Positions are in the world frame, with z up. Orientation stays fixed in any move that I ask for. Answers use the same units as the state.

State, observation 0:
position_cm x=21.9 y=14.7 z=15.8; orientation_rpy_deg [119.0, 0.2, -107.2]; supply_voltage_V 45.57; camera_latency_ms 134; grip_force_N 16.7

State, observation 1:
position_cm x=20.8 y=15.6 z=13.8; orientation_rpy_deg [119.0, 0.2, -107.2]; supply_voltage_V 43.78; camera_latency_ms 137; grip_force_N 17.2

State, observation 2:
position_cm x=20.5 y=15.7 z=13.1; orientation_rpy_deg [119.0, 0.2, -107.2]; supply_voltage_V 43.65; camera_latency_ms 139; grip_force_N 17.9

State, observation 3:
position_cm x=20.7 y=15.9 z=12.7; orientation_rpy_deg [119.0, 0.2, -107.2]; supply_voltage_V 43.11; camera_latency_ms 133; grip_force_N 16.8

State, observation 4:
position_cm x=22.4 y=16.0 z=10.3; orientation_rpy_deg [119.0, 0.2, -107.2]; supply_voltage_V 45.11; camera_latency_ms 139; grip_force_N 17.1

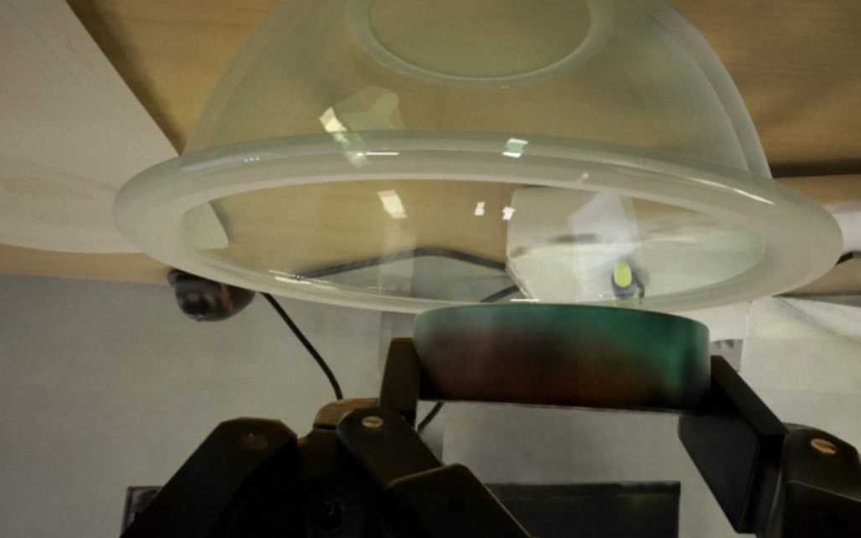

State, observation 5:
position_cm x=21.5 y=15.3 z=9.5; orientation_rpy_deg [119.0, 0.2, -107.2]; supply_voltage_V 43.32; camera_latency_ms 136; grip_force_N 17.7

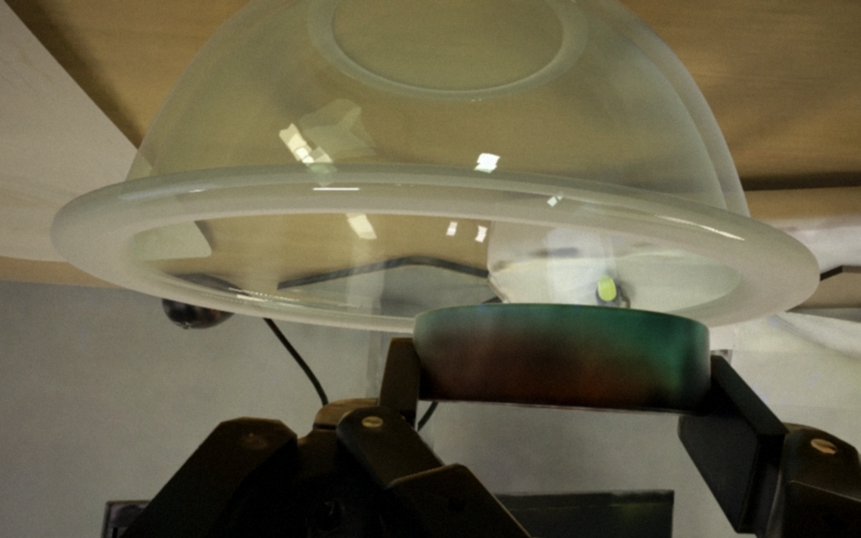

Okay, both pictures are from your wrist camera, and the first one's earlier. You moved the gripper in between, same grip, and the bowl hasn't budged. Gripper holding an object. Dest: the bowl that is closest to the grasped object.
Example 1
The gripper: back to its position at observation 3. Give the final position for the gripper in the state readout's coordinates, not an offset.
x=20.7 y=15.9 z=12.7
